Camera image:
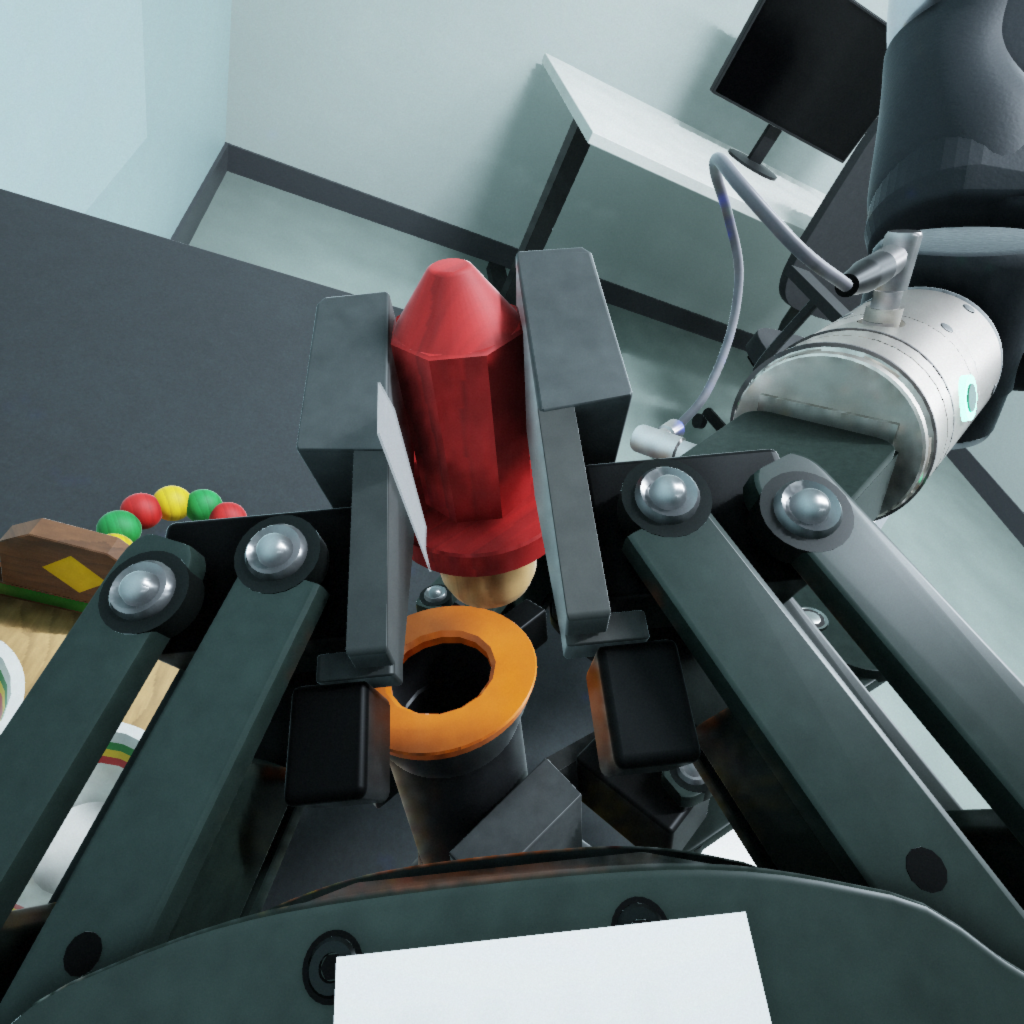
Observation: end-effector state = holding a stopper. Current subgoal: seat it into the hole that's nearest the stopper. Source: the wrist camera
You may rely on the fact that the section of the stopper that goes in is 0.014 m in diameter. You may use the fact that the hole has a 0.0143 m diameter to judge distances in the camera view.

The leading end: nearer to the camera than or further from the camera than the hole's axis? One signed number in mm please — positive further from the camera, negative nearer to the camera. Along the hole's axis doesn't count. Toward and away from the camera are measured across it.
7.7
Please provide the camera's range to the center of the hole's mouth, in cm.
8.7 cm
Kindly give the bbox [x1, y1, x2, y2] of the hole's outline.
[387, 633, 491, 710]
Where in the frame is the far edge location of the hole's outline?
(435, 633)
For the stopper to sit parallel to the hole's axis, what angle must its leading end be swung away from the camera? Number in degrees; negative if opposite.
-13.2
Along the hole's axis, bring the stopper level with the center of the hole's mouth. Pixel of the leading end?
(496, 620)
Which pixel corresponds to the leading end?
(489, 574)
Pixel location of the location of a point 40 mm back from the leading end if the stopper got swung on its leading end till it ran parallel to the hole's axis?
(448, 292)
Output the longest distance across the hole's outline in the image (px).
105 px
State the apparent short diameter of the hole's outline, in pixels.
75 px
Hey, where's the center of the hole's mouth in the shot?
(439, 669)
